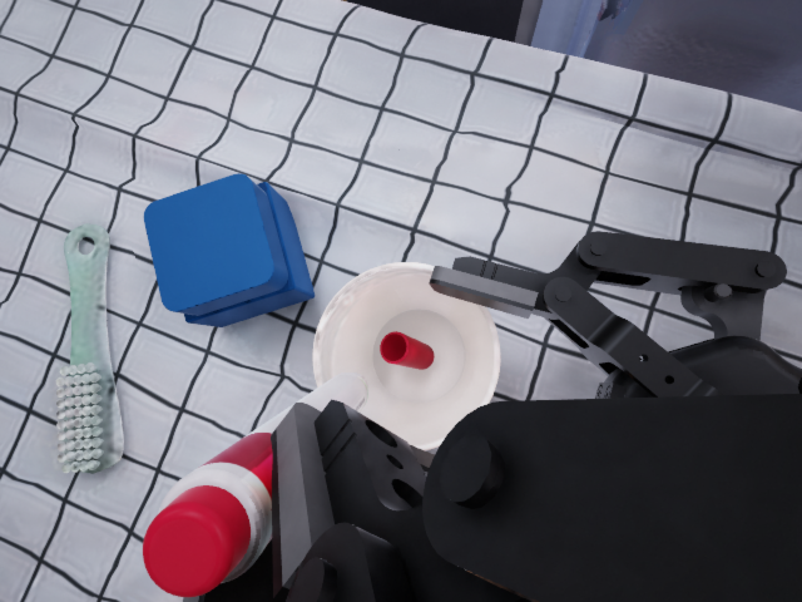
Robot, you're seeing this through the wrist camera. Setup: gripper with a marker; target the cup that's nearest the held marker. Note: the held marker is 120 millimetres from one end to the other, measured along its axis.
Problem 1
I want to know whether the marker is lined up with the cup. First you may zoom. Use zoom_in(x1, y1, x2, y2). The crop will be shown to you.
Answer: zoom_in(20, 142, 480, 602)
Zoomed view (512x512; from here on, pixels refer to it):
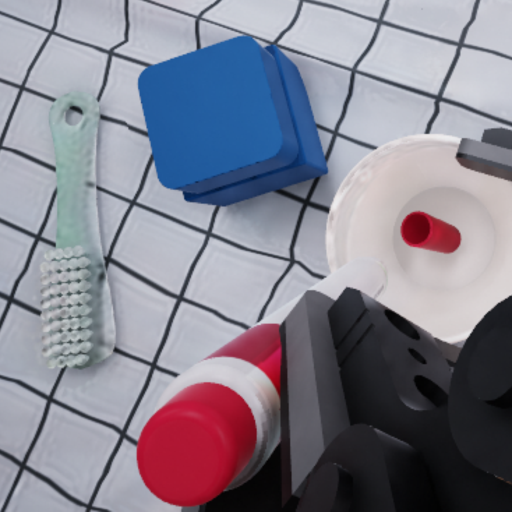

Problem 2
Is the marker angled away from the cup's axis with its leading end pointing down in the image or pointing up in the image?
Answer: Up

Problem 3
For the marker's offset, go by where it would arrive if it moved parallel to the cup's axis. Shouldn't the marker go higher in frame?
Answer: Yes

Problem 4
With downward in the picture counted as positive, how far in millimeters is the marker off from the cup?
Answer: +12 mm

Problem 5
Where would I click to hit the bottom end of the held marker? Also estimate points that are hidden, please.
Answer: (371, 272)

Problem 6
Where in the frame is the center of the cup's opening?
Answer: (427, 236)

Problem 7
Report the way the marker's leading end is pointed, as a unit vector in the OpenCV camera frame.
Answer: [0.06, 0.03, 1.00]

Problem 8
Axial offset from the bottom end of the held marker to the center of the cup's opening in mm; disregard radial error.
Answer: Unclear from nearly end-on: about 0 to 18 mm. A look from the side would help.

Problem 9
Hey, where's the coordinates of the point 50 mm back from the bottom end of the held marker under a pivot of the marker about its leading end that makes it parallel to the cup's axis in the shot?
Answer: (330, 286)

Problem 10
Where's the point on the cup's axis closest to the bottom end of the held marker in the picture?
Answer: (426, 236)

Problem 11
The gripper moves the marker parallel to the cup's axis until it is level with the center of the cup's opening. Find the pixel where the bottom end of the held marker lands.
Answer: (374, 271)
